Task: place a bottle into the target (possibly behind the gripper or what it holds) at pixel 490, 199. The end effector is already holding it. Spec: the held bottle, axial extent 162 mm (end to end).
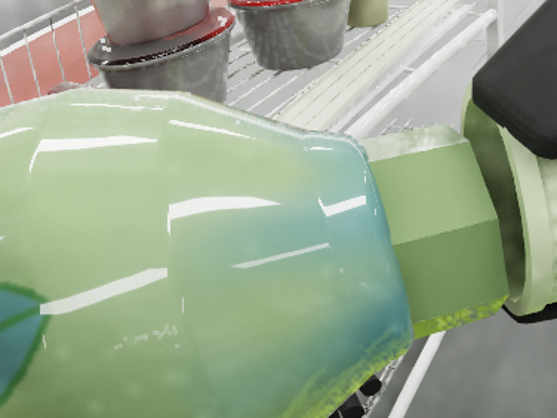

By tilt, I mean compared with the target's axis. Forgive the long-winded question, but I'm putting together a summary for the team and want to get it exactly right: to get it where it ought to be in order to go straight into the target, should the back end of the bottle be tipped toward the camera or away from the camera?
Away

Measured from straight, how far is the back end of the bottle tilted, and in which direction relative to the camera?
3.6°, toward the camera

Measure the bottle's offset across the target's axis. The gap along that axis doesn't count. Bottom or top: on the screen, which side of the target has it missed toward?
bottom

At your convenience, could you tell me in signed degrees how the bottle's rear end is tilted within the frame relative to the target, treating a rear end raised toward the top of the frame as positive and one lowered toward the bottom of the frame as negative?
-2.8°

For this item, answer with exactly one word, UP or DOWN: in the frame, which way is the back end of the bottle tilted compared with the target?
DOWN

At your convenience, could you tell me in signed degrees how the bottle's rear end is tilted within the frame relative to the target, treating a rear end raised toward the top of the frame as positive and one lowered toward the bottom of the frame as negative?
-2.8°
